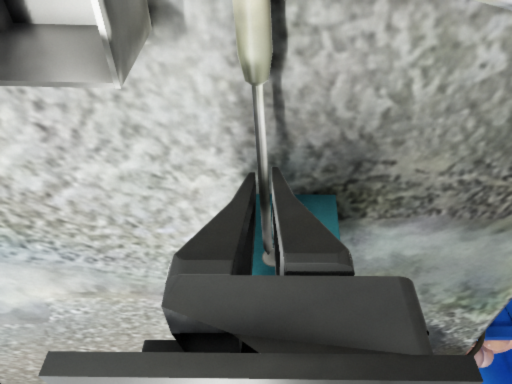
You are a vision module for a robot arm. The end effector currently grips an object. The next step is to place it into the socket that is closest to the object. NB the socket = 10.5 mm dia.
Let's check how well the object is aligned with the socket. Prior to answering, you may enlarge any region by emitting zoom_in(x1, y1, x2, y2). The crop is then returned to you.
zoom_in(220, 200, 320, 300)
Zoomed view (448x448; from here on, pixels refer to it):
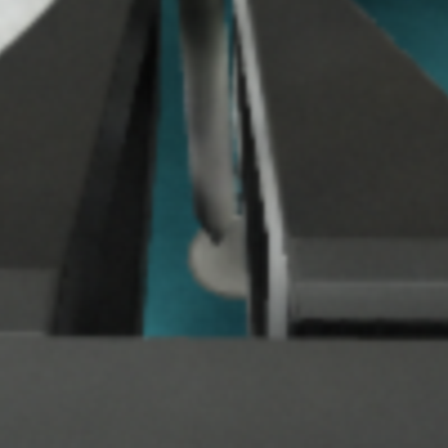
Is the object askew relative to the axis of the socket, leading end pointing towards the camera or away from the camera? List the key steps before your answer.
If it were straight, the object would be seen about 36° from end-on
It's seen about 51° from end-on
Its back end leans 51 - 36 = 15° away from the camera, so its leading end points towards the camera
Final answer: towards
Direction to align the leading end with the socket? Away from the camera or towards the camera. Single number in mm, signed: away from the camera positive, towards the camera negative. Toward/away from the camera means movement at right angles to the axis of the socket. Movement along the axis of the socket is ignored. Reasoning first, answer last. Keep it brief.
Leading end at (217, 243), socket at (238, 255)
Gap along the axis ≈ 2.1 mm
Pushed straight in, it lands at (218, 254)
Its miss has a component of 3.1 px away from the camera
Scale that way ≈ 6.98 px/mm
Offset = 3.1 / 6.98 = 0.4 mm
Final answer: -0.4
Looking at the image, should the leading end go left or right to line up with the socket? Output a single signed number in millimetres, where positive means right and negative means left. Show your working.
Leading end at (217, 243), socket at (238, 255)
Gap along the axis ≈ 2.1 mm
Pushed straight in, it lands at (218, 254)
Its miss has a component of 19.6 px left
Scale that way ≈ 8.4 px/mm
Offset = 19.6 / 8.4 = 2.3 mm
Final answer: 2.3
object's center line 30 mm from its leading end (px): (202, 29)
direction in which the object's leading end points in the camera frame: [0.07, 0.87, 0.50]
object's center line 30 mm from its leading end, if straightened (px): (205, 76)
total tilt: 15°
